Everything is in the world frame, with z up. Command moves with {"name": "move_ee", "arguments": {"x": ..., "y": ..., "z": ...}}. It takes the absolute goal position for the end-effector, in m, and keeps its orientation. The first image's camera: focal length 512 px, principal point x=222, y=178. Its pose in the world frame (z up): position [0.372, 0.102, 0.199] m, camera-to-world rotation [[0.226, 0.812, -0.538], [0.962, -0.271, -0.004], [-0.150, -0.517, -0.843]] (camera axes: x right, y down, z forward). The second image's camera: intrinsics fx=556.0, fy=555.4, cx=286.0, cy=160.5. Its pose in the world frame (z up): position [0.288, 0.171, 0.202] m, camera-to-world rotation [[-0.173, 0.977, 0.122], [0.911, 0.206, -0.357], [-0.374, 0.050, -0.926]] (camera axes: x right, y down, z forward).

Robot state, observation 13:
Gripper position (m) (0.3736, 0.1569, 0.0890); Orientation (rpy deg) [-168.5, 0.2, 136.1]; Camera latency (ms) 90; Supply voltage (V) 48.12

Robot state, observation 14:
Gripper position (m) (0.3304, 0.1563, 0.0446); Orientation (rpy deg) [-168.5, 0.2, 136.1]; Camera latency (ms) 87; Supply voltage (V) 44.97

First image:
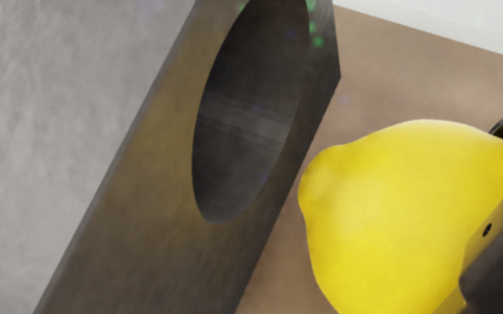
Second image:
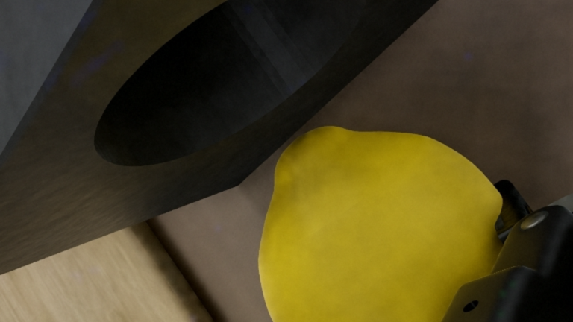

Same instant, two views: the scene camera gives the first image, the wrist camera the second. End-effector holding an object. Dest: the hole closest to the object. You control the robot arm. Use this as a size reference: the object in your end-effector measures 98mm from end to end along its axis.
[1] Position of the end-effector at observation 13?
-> (0.3736, 0.1569, 0.0890)

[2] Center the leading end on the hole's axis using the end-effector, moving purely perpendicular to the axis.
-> {"name": "move_ee", "arguments": {"x": 0.3290, "y": 0.1576, "z": 0.0616}}
